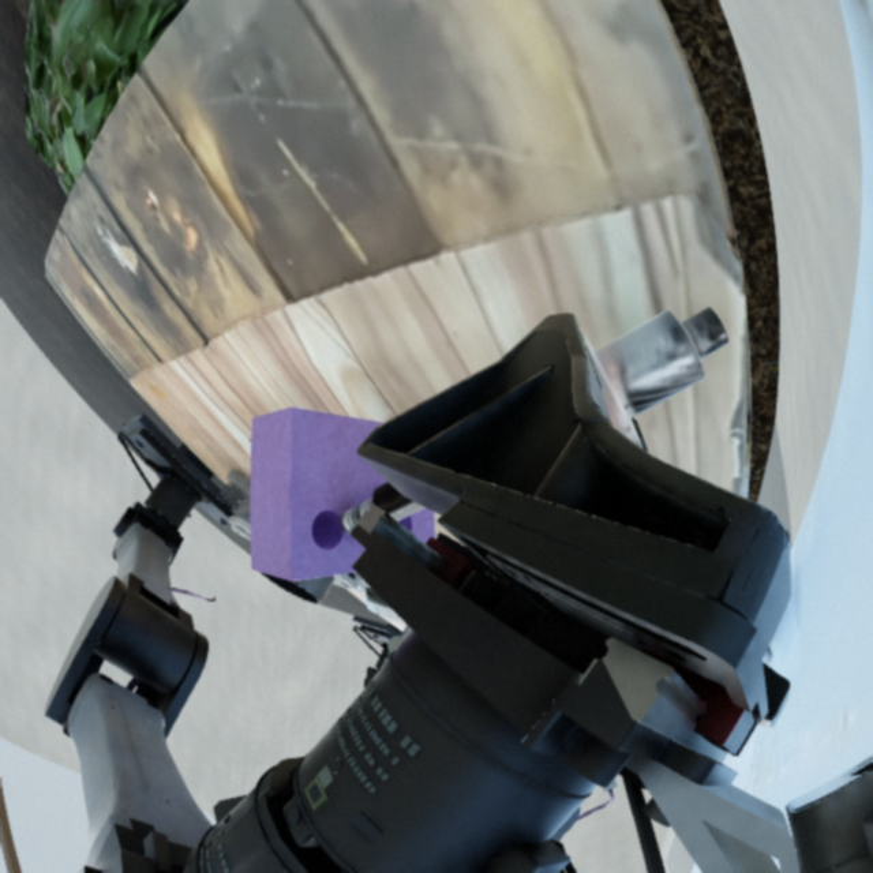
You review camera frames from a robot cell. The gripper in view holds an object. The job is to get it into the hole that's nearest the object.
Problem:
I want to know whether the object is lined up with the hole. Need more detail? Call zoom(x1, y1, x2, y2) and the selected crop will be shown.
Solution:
zoom(280, 450, 430, 600)
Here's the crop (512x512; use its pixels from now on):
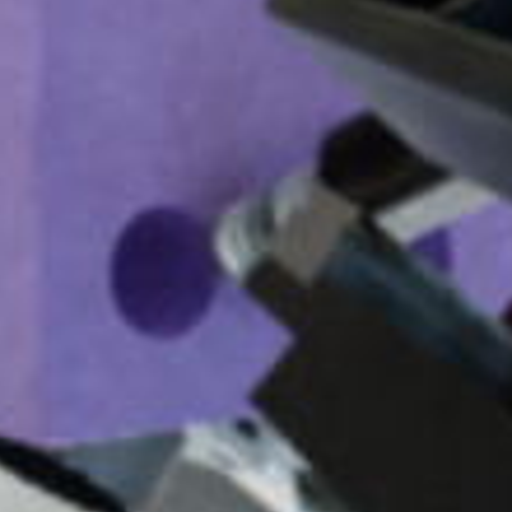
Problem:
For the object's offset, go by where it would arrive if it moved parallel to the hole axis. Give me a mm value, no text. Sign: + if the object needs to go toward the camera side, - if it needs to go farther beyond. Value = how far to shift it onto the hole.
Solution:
10
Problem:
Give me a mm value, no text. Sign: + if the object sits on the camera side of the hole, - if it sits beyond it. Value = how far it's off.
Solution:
-10
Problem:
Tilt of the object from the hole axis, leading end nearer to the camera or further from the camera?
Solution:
nearer
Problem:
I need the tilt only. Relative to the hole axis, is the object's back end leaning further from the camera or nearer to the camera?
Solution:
further
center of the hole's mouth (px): (165, 272)
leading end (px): (237, 250)
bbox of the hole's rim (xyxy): [110, 205, 217, 340]
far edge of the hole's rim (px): (217, 276)
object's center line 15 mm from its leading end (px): (316, 210)
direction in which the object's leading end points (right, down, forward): [-0.78, 0.45, 0.43]
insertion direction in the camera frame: [-0.78, 0.10, 0.61]
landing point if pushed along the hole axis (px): (224, 249)
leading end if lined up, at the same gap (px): (178, 274)
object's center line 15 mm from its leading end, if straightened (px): (314, 255)
